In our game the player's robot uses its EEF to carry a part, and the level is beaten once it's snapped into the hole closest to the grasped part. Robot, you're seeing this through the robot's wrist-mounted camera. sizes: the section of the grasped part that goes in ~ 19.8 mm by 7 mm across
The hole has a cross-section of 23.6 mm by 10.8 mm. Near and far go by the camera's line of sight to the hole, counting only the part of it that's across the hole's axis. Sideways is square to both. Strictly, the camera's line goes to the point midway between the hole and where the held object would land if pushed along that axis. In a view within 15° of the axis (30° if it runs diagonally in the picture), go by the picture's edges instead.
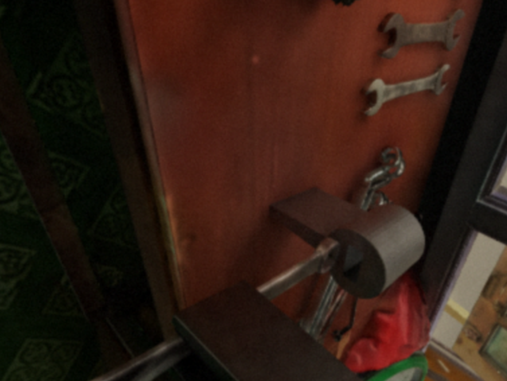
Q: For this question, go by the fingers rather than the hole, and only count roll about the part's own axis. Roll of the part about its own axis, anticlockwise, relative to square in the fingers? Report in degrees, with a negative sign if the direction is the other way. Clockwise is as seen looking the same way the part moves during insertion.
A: +8

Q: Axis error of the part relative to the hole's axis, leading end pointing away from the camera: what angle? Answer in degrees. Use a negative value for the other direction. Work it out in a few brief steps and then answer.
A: If it were straight, the part would be seen about 49° from end-on
It's seen about 36° from end-on
Its tail end leans 49 - 36 = 13° nearer to the camera, so its leading end points further from the camera
=> +13
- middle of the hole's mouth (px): (352, 264)
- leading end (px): (334, 250)
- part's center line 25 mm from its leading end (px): (310, 265)
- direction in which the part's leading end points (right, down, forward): [0.51, -0.21, 0.83]
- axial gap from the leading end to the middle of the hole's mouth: 6.3 mm
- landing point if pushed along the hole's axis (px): (341, 245)
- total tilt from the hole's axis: 13°
